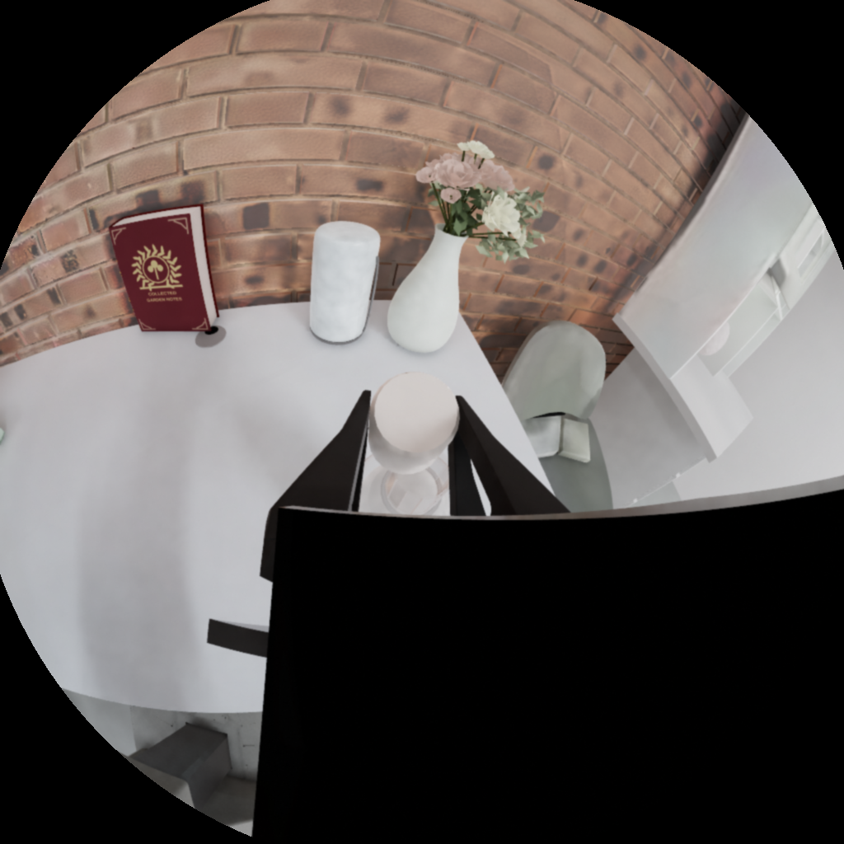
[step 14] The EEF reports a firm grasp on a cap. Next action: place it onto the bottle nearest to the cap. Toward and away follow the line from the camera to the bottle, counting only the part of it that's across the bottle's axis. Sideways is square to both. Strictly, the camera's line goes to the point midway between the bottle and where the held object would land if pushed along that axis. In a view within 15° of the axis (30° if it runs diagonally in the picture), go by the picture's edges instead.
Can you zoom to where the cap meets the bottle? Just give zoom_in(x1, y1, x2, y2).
zoom_in(310, 320, 520, 530)
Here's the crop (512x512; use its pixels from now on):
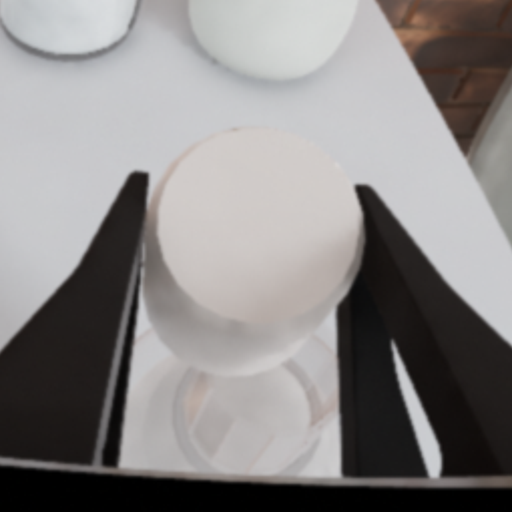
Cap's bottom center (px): (236,281)
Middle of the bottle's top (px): (278,365)
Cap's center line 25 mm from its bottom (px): (255,232)
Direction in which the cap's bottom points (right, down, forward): [-0.17, 0.35, 0.92]
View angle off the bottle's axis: 30°
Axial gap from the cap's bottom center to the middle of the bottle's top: 16 mm
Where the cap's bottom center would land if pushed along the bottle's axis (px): (219,320)

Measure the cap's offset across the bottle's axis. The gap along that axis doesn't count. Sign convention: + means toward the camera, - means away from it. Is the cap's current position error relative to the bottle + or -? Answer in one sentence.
The error is -.

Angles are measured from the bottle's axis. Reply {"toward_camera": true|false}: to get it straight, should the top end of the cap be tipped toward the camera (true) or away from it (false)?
{"toward_camera": false}

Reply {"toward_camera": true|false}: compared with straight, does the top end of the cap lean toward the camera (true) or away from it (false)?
{"toward_camera": true}
